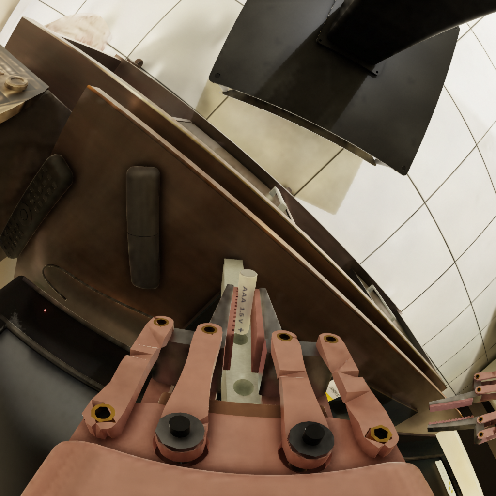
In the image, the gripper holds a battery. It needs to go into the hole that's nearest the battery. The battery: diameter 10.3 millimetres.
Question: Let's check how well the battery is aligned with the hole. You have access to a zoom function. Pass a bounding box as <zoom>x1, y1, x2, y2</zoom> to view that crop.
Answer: <zoom>190, 270, 290, 370</zoom>
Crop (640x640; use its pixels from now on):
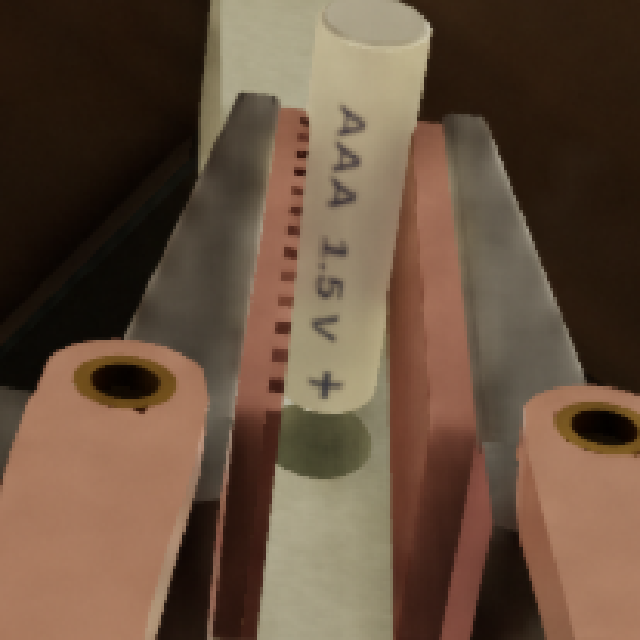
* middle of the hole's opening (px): [316, 439]
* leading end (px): [324, 393]
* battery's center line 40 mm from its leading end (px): [369, 58]
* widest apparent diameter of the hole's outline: 112 px
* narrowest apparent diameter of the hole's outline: 76 px
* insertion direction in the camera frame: [-0.14, 0.90, 0.41]
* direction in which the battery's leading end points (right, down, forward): [-0.12, 0.93, 0.35]
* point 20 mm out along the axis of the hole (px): [339, 300]
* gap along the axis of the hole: 8.4 mm
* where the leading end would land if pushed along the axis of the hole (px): [314, 448]

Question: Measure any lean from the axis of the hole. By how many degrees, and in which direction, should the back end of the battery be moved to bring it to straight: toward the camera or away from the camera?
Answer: 3°, toward the camera

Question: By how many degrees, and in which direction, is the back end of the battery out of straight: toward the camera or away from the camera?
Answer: 3°, away from the camera

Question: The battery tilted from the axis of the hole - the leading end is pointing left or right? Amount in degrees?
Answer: right, 1 degree

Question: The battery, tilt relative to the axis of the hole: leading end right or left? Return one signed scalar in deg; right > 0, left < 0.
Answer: 1

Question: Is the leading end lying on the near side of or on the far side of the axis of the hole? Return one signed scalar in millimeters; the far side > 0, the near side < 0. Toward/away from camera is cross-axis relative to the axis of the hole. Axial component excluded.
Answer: -1.5
